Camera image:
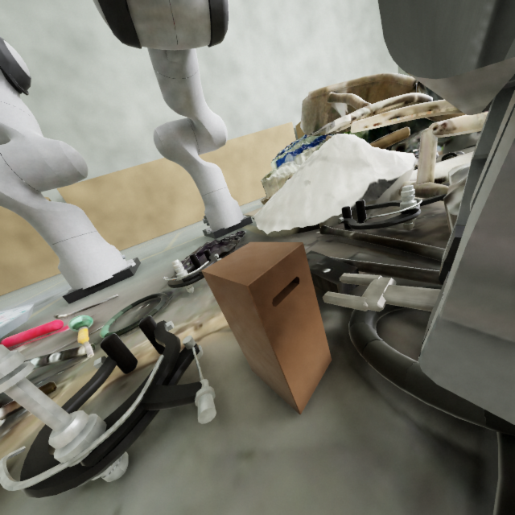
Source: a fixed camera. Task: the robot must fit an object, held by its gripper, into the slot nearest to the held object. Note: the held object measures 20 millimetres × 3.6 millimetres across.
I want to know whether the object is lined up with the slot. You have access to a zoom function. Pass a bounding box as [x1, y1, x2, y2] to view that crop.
[260, 180, 490, 410]
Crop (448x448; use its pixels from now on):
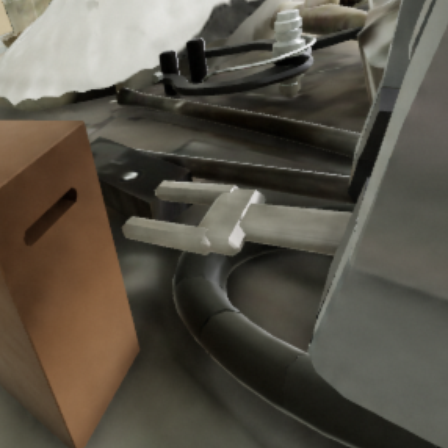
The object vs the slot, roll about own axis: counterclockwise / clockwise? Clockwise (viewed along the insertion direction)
Clockwise
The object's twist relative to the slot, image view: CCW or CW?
CW
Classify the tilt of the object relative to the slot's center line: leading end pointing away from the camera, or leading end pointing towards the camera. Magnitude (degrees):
4 degrees away
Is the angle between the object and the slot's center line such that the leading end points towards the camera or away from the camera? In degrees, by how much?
4 degrees away
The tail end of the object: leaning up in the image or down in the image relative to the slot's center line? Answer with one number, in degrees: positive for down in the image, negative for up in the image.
-4
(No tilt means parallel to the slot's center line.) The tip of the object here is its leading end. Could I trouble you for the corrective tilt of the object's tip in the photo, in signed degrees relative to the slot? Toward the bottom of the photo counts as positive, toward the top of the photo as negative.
-4°
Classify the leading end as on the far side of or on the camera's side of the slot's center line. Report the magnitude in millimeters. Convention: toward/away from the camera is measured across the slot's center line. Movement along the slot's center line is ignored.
6.6 mm to the far side
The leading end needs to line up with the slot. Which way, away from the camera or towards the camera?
Towards
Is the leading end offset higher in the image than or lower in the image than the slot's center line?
Higher
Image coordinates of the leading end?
(142, 207)
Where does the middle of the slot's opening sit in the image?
(52, 215)
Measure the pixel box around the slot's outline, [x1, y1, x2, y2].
[24, 187, 77, 246]
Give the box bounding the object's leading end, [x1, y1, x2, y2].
[118, 181, 162, 236]
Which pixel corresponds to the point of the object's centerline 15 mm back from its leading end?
(222, 217)
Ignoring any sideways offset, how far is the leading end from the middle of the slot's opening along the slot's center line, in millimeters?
17.9 mm
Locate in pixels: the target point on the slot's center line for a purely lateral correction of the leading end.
(122, 234)
